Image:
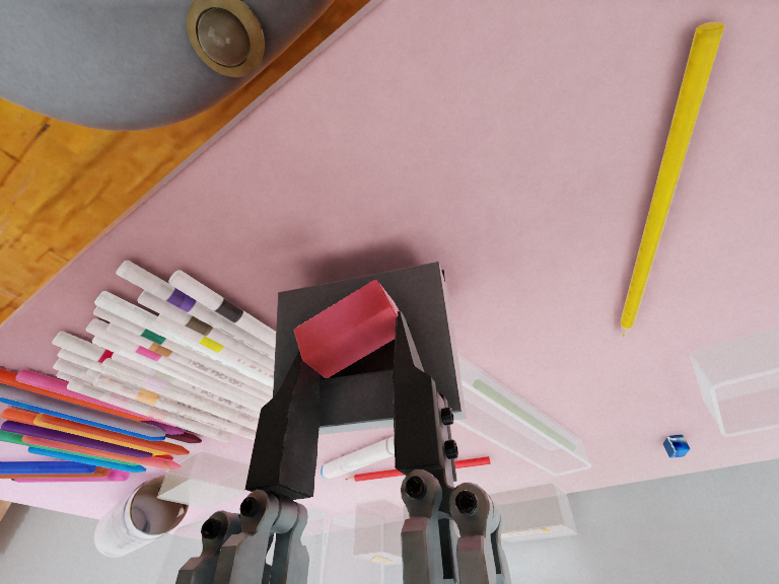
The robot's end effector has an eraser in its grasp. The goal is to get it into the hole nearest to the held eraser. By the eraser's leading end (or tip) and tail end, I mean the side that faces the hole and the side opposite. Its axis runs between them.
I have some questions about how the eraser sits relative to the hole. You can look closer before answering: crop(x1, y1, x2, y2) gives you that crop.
crop(260, 240, 480, 460)
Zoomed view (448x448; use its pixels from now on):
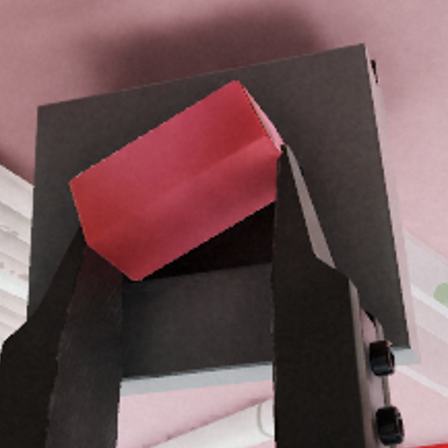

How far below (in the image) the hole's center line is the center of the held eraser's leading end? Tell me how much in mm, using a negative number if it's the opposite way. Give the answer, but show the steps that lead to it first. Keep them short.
Leading end at x=207, y=204, hole at x=204, y=223
Gap along the axis ≈ 6.7 mm
Pushed straight in, it lands at x=217, y=213
Its miss has a component of 9.1 px up in the image
Scale that way ≈ 4.56 px/mm
Offset = 9.1 / 4.56 = 2.0 mm
Final answer: -2.0

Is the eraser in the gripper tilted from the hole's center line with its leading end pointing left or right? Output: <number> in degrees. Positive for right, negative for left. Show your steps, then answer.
Leading end at x=207, y=204
20 mm back along its center line: x=161, y=160
If it were straight, that would be at x=172, y=173
The difference has a component of 12.6 px left
At about 5.11 px/mm, that's 12.6 / 5.11 = 2.5 mm
Its tail end leans asin(2.5 / 20) = 7° that way, so its leading end points right
Final answer: 7

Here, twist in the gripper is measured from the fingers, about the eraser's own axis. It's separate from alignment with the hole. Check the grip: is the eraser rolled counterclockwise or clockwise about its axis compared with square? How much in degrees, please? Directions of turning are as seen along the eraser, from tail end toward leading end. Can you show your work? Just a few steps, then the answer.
Across its leading end, its midline runs from x=125, y=253 to x=290, y=154
Square in the fingers, that would run from x=122, y=224 to x=298, y=182
So it's rolled about 20° counterclockwise
Final answer: 20 degrees counterclockwise

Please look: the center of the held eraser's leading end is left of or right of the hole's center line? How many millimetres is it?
2.9 mm right

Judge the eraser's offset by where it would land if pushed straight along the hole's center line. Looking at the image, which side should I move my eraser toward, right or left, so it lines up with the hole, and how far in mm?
Left, 2.9 mm

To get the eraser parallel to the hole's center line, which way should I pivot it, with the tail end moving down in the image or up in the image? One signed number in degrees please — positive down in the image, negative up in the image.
8

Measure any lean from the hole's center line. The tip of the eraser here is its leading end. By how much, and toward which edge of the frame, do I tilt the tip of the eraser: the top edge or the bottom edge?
8° toward the top edge

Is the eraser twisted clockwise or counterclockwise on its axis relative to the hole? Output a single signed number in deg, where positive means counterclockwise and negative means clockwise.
22

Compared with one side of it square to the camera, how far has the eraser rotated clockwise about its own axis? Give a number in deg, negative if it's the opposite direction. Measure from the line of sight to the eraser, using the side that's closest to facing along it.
19
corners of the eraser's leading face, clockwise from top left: x=116, y=223, x=275, y=127, x=306, y=183, x=136, y=284
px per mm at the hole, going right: 4.5
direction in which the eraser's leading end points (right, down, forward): [0.37, 0.50, 0.78]
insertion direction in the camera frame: [0.25, 0.40, 0.88]
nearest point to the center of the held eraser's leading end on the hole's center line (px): x=193, y=214
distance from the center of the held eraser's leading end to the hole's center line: 3.6 mm
